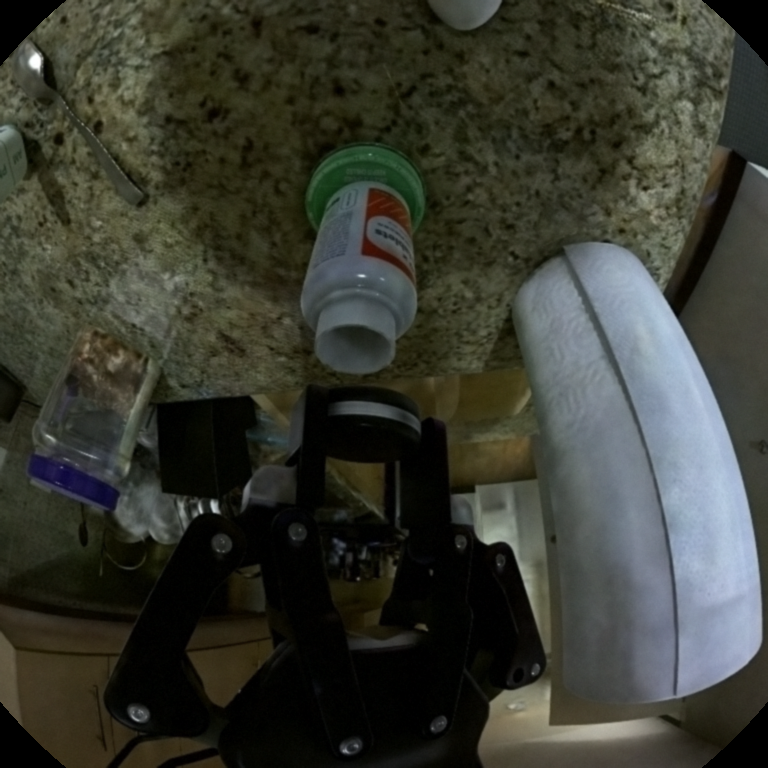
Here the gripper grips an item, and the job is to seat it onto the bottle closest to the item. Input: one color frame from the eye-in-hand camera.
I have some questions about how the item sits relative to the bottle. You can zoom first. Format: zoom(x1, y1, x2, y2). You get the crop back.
zoom(300, 280, 510, 490)
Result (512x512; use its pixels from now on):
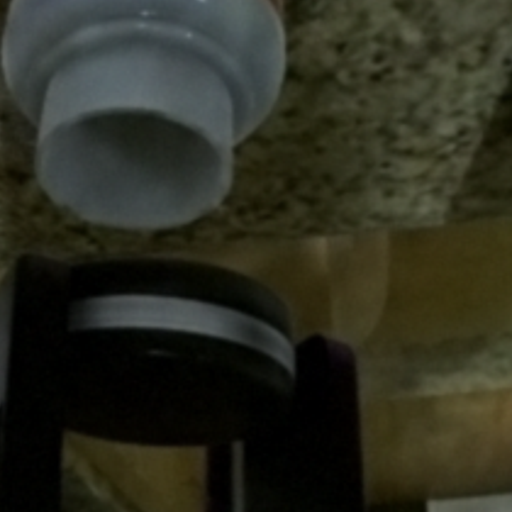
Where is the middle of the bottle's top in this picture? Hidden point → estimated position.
x=132, y=174
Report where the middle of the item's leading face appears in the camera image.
x=158, y=319
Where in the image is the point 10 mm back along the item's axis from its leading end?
x=153, y=382
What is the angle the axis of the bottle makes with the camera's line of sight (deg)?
52
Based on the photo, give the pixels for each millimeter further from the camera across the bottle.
3.8
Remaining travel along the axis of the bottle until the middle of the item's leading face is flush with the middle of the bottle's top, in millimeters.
23.2 mm
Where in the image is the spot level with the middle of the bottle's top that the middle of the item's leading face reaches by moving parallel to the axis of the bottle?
x=164, y=192
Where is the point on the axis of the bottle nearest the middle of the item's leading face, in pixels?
x=123, y=303
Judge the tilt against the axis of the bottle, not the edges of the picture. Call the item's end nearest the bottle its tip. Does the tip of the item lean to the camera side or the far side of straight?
It leans to the camera side, by 4°.
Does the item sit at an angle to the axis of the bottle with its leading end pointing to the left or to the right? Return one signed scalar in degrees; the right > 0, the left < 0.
1
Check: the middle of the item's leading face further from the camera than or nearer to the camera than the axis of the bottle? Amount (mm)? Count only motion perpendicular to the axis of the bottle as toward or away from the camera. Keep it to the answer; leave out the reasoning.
4.2 mm further
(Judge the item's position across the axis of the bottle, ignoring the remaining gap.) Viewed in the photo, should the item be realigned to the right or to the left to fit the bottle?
Left
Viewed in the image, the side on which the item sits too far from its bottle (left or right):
Right
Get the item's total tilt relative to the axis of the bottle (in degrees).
4
